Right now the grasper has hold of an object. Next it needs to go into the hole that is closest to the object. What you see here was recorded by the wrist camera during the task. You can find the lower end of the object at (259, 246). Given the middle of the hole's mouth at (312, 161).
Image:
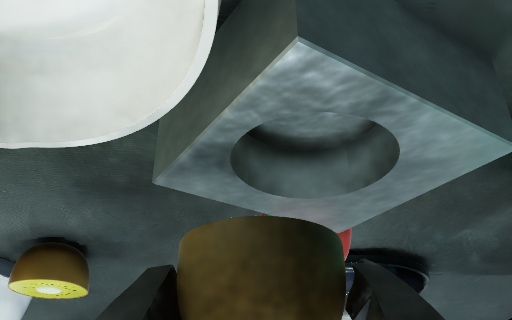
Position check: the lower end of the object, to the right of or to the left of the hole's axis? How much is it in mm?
left, 17 mm
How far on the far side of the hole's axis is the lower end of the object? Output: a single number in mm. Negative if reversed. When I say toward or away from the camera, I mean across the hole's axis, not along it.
1
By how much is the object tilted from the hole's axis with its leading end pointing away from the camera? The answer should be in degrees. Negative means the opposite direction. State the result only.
1
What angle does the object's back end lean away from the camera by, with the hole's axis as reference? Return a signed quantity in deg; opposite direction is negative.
-1
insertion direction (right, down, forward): [0.00, -0.86, 0.51]
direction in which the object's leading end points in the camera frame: [-0.02, -0.86, 0.52]
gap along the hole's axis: 27 mm
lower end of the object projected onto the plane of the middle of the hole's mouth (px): (258, 165)
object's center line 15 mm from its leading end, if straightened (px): (260, 299)
